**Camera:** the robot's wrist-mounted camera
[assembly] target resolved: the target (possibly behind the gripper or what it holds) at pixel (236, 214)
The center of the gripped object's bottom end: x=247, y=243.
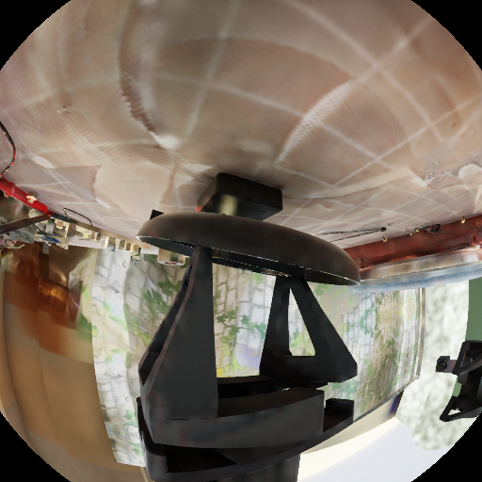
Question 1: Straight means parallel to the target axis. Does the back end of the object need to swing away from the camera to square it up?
No
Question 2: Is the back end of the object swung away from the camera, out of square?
Yes
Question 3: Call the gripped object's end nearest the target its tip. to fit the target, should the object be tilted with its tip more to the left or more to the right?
left
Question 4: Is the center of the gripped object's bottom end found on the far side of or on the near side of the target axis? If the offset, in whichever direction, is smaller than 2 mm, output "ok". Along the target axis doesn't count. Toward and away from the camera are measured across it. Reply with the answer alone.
near side
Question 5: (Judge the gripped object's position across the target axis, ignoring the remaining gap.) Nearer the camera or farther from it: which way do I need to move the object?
Farther from it.
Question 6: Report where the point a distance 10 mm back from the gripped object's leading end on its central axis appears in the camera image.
x=244, y=260
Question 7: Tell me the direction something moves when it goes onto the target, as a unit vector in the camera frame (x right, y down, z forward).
[0.02, -0.97, 0.25]
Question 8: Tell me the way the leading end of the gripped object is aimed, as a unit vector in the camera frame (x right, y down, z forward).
[0.21, -0.96, 0.17]
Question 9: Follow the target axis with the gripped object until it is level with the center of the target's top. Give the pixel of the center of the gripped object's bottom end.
x=248, y=209
